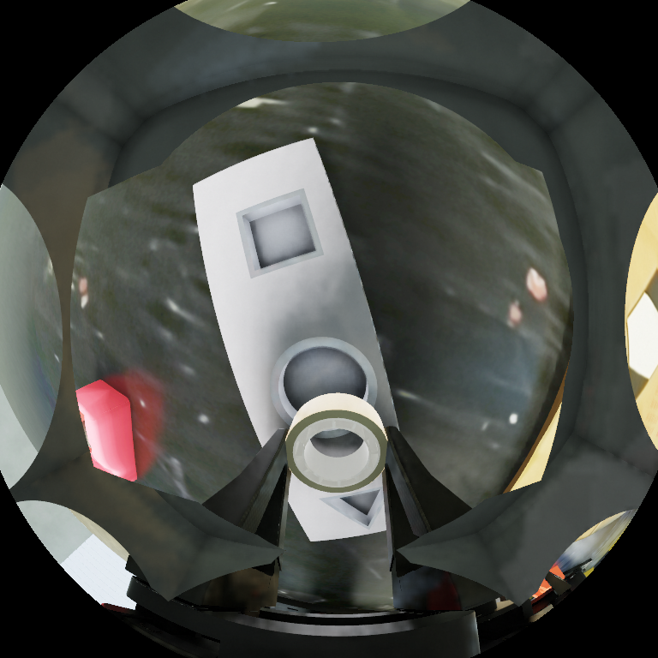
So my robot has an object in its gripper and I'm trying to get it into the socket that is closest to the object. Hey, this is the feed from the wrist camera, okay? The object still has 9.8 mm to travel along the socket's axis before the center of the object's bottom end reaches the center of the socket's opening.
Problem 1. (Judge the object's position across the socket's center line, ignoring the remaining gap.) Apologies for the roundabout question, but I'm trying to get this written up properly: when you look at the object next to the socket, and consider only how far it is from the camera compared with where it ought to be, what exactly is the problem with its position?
It's too far from the camera
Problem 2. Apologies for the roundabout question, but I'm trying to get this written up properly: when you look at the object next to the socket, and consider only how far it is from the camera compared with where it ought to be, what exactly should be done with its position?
Move it closer to the camera
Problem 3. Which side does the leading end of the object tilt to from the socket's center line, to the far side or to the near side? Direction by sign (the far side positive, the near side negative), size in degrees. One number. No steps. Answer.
0
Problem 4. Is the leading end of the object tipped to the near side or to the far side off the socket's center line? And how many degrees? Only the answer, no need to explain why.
0°
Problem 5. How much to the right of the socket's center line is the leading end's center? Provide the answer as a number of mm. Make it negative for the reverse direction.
9
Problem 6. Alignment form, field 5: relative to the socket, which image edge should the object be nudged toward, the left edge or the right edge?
Left edge
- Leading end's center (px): (337, 435)
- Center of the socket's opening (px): (322, 391)
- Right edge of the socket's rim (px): (367, 396)
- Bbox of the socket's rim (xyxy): [278, 346, 368, 430]
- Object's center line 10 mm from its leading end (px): (336, 446)
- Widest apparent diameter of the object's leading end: 92 px
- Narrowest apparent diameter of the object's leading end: 77 px
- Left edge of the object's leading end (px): (291, 428)
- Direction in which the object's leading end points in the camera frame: [0.04, -0.09, 1.00]
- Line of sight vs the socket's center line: 20°
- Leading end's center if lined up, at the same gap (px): (320, 398)
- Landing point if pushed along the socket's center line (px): (337, 425)
